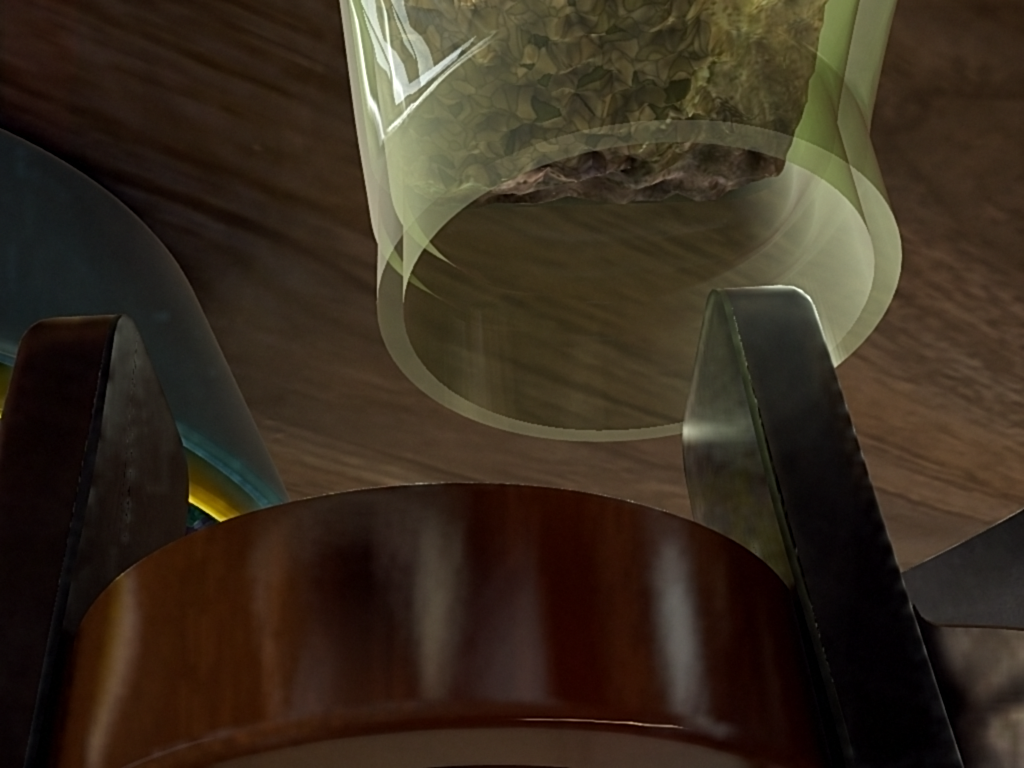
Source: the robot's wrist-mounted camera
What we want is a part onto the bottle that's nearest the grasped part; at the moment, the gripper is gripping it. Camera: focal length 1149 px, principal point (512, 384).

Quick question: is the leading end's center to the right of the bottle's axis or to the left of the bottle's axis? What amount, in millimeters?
Left, 14.9 mm
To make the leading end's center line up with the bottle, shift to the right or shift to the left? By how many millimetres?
Right, 14.9 mm
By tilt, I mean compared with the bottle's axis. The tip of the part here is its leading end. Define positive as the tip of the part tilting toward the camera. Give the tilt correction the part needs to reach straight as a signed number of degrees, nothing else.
6
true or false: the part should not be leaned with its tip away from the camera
true
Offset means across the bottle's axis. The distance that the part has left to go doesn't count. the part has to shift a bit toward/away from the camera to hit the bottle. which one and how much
toward, 2.0 mm
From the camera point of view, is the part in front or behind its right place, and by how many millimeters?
Behind, 2.0 mm
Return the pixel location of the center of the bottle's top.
(636, 310)
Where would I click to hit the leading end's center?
(448, 678)
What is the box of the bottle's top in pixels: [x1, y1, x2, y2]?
[378, 120, 902, 442]
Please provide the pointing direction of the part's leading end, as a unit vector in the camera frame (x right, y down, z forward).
[-0.07, -0.78, 0.63]
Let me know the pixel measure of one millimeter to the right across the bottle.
13.5
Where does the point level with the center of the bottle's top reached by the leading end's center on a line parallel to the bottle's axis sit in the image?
(440, 341)
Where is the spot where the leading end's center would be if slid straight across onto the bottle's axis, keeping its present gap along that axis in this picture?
(683, 650)
